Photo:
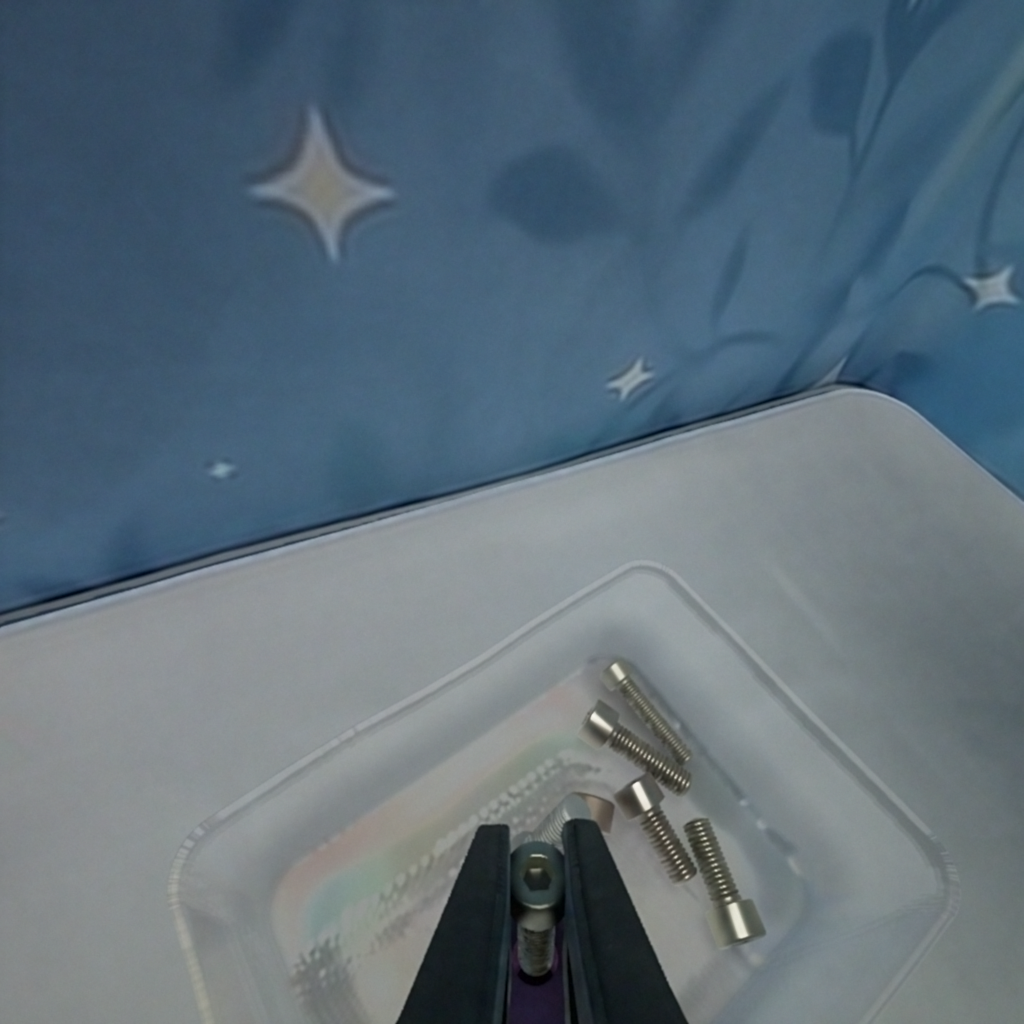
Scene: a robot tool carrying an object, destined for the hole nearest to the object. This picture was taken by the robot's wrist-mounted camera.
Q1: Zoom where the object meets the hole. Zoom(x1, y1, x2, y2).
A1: zoom(450, 794, 680, 1024)
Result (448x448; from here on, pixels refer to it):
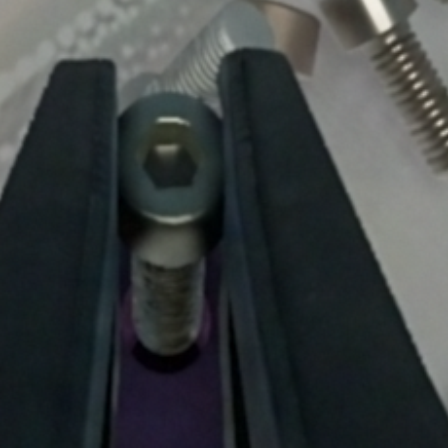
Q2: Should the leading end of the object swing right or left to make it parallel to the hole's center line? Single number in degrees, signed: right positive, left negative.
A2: 1
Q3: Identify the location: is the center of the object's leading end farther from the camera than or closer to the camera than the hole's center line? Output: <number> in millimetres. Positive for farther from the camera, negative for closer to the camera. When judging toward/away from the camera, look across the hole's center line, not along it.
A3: -2.0
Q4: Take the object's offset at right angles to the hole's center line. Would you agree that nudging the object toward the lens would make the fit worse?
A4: Yes
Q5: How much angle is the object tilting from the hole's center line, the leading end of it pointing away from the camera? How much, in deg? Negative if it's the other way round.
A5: -5
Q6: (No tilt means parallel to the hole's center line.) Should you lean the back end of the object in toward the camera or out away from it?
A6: toward
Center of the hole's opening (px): (165, 318)
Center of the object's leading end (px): (166, 317)
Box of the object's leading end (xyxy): [132, 278, 200, 358]
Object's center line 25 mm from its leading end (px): (170, 167)
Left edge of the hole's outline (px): (120, 318)
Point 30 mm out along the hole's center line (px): (162, 181)
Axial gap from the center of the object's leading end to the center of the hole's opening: 7.1 mm
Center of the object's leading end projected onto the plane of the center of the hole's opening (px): (167, 344)
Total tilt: 5 deg
